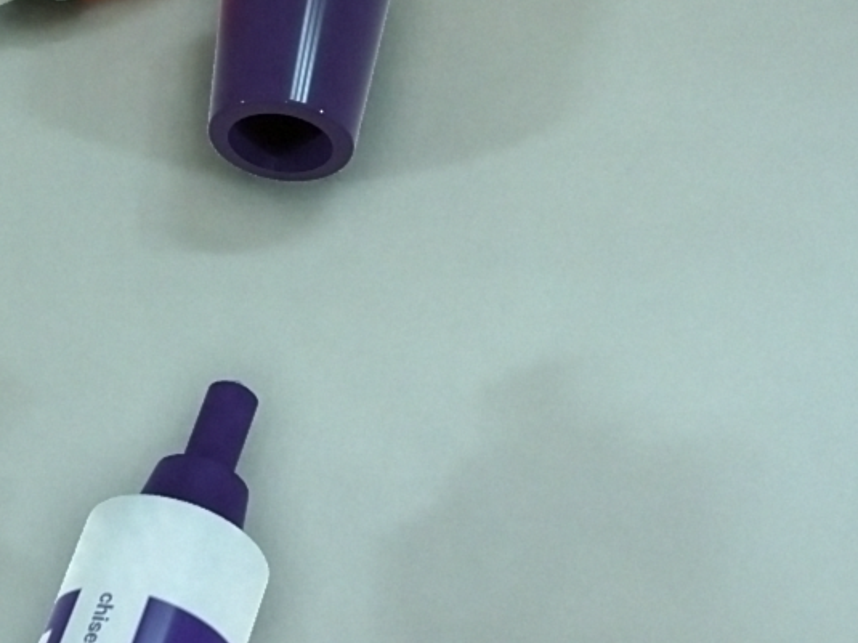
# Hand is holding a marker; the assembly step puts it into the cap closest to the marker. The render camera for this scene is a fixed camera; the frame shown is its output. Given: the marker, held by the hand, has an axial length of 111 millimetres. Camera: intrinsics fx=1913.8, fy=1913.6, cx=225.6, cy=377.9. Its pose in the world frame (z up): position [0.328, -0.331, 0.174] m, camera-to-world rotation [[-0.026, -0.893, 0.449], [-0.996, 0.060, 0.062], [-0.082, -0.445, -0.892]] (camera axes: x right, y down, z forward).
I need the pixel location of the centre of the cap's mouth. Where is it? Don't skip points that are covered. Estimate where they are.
(280, 143)
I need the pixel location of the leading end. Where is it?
(238, 380)
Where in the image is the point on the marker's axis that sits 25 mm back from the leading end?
(158, 603)
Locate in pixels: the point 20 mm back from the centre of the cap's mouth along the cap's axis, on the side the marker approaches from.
(252, 310)
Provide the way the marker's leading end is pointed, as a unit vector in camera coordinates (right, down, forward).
[0.29, -0.78, 0.56]
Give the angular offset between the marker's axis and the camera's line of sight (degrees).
56°
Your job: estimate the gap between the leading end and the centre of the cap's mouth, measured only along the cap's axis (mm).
31.4 mm
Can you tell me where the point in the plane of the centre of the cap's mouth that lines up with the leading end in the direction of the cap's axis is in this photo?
(285, 104)
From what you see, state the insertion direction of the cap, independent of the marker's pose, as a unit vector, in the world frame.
[0.98, -0.18, 0.01]
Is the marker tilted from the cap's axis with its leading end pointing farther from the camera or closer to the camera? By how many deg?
Farther, 9°
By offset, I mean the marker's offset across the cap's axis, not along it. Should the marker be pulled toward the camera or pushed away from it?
pushed
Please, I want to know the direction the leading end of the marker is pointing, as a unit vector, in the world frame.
[0.94, -0.30, -0.17]
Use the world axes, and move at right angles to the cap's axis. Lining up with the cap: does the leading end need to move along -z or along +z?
-z
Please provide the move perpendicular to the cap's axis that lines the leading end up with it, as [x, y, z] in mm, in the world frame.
[0.2, 1.0, -7.4]
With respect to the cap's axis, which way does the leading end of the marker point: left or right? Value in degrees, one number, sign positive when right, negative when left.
8
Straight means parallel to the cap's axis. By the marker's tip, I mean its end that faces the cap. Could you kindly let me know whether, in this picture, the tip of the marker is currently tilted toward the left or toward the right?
The tip is tilted toward the right.
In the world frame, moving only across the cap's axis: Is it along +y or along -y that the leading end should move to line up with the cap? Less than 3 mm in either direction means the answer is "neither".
neither
